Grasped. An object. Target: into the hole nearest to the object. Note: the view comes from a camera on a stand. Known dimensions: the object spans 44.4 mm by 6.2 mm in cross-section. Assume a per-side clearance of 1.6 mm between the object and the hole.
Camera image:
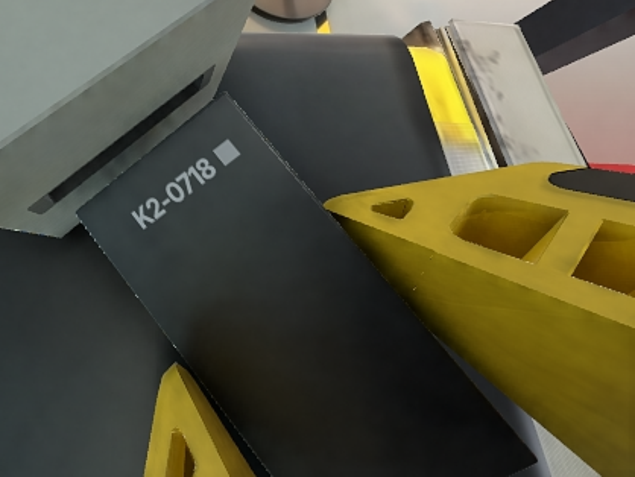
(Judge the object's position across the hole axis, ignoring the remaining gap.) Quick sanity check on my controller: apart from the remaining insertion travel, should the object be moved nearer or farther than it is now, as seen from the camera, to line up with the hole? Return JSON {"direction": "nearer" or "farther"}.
{"direction": "farther"}
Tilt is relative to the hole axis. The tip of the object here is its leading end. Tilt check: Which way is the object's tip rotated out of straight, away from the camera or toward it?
The tip is rotated 12.3° toward the camera.
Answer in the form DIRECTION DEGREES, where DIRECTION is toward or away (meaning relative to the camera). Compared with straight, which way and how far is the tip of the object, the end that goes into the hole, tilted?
toward 12.3
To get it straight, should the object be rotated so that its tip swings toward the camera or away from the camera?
Away from the camera
